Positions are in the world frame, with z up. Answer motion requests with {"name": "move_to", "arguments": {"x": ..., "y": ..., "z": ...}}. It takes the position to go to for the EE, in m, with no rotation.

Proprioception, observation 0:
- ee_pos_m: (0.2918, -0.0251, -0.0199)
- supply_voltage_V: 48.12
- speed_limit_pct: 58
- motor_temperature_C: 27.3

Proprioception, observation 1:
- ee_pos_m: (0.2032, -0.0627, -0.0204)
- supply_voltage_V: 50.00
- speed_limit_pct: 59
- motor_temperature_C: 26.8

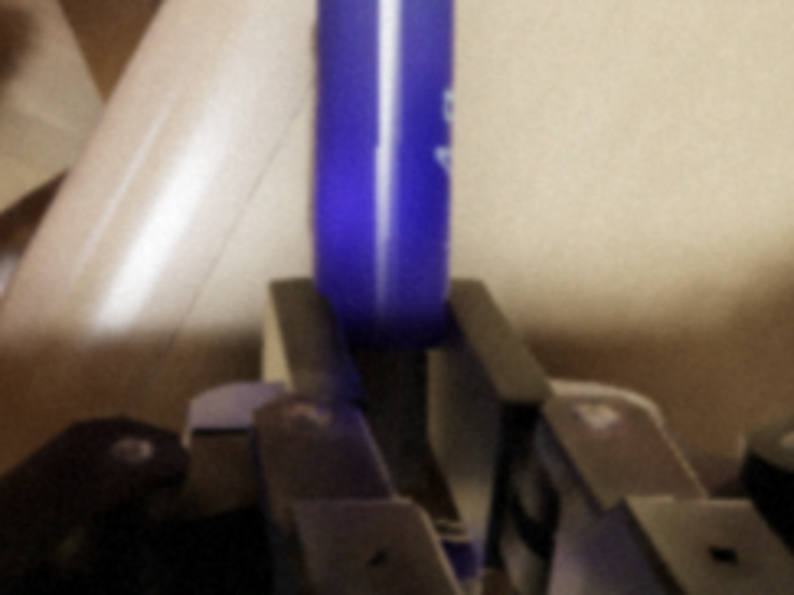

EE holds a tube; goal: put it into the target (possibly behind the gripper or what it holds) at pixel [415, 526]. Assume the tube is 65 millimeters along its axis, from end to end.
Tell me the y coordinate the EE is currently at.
-0.0627
